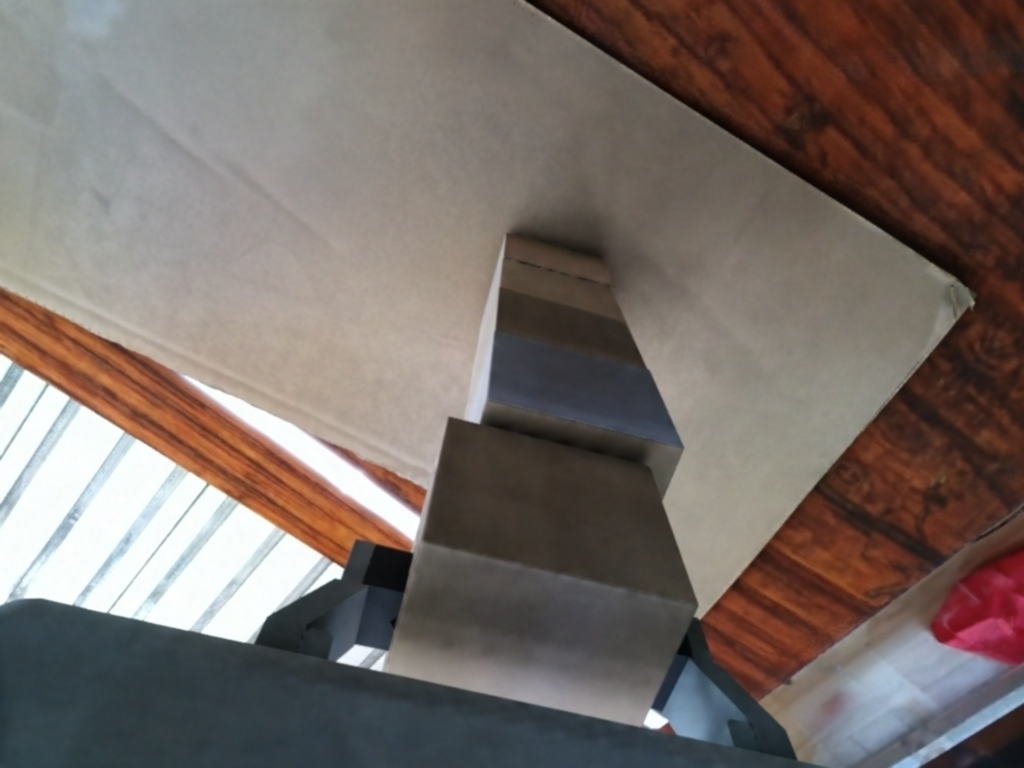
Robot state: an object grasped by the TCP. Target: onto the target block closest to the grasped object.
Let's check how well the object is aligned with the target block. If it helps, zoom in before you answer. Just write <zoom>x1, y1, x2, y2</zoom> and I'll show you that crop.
<zoom>270, 248, 790, 768</zoom>
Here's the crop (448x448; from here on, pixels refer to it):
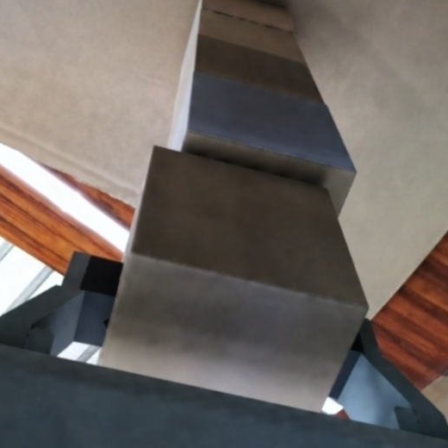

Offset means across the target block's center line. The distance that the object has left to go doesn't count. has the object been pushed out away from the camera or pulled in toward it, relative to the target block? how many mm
pushed out away from the camera, 3.2 mm

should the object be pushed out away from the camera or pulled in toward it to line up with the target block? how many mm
pulled in toward the camera, 3.2 mm

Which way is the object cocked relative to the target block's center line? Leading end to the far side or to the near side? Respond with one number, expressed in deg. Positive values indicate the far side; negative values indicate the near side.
1

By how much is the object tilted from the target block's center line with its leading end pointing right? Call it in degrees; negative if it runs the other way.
-1
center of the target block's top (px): (246, 227)
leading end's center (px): (216, 242)
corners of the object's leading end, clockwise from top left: (153, 143), (328, 187), (271, 328), (112, 293)
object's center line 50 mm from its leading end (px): (218, 349)
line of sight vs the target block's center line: 33°
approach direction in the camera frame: [0.01, -0.39, 0.92]
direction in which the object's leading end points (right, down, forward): [0.00, -0.38, 0.93]
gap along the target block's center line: 3.3 mm
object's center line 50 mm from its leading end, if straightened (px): (216, 351)
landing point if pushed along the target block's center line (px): (216, 236)
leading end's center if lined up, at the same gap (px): (246, 233)
